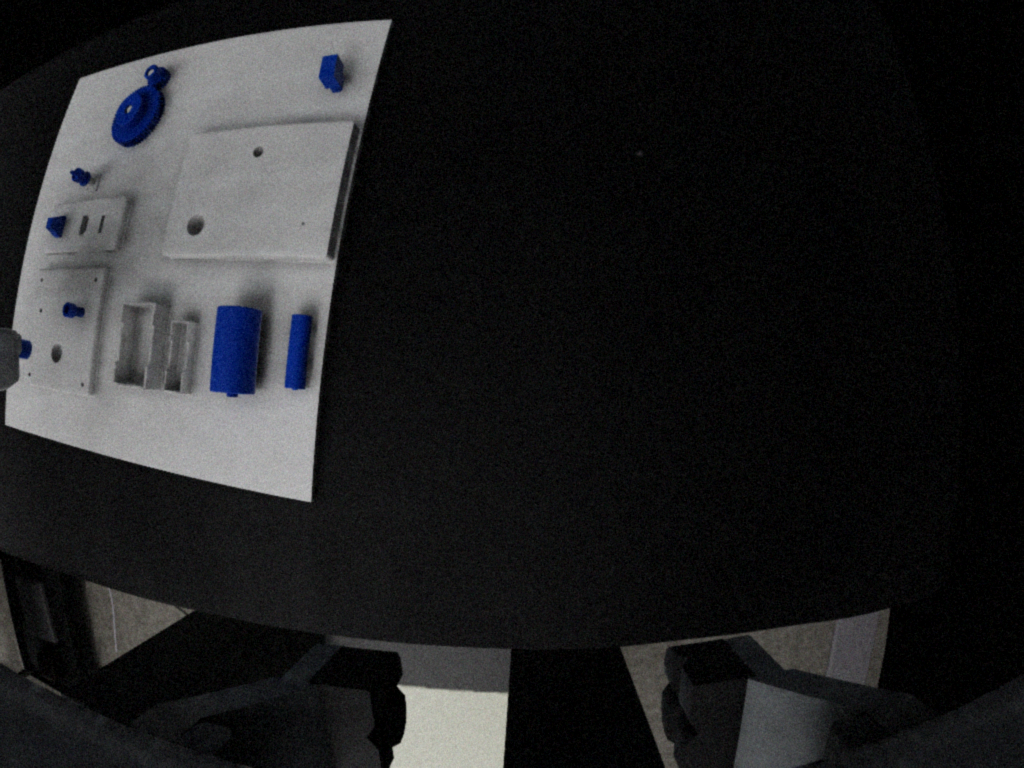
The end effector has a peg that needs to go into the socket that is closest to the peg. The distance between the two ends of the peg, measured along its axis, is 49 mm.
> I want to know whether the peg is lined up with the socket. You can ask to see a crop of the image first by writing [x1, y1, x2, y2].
[0, 320, 100, 420]
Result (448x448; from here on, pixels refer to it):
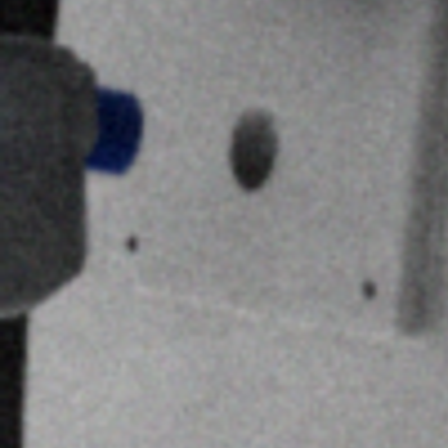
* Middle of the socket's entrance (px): (252,147)
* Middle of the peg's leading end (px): (123,134)
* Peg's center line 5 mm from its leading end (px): (104,130)
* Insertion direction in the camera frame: [0.03, 0.03, 1.00]
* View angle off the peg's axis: 57°
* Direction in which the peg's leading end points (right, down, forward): [0.04, 0.10, 0.99]
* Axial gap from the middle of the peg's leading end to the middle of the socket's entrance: 35.8 mm
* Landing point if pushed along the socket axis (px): (252,148)

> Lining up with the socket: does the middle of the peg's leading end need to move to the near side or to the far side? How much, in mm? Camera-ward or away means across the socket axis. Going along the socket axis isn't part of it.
Near side, 0.3 mm
